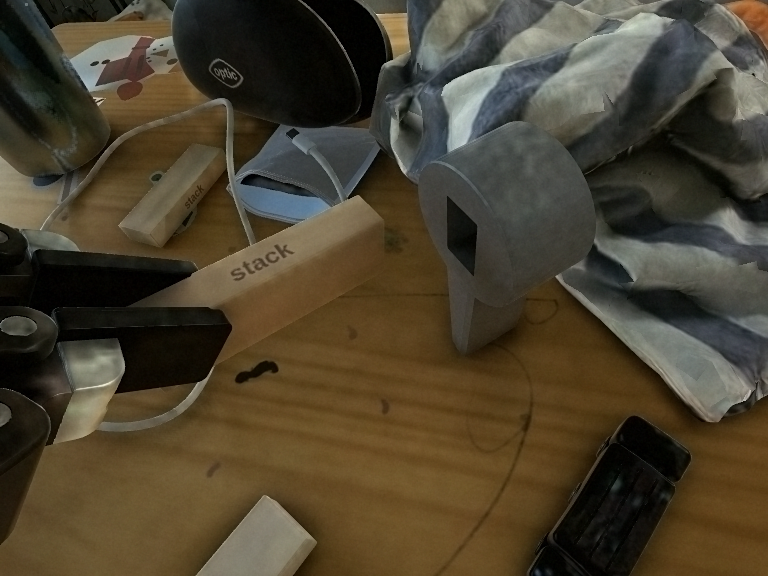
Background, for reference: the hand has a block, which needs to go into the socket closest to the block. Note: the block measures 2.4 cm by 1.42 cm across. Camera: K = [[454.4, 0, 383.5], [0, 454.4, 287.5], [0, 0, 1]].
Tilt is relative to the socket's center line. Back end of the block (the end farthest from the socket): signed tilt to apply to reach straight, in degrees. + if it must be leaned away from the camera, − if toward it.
9°
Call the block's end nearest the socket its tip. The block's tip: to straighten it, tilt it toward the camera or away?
Toward, by 9°.
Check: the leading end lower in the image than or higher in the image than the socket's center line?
Higher
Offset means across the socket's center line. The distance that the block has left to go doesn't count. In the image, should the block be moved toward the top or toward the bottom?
Bottom
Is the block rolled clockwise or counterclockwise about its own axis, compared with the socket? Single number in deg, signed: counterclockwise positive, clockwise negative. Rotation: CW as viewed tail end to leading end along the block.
-2
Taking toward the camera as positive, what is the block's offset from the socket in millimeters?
-9 mm
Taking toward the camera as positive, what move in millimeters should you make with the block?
9 mm
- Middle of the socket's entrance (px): (460, 237)
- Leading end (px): (372, 234)
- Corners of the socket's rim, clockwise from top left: (446, 195), (477, 225), (473, 276), (447, 247)
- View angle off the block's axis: 68 deg
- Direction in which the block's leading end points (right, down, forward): [0.81, -0.47, 0.35]
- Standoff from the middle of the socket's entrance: 23 mm
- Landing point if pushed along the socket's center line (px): (430, 203)
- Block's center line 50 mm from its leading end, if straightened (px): (228, 308)
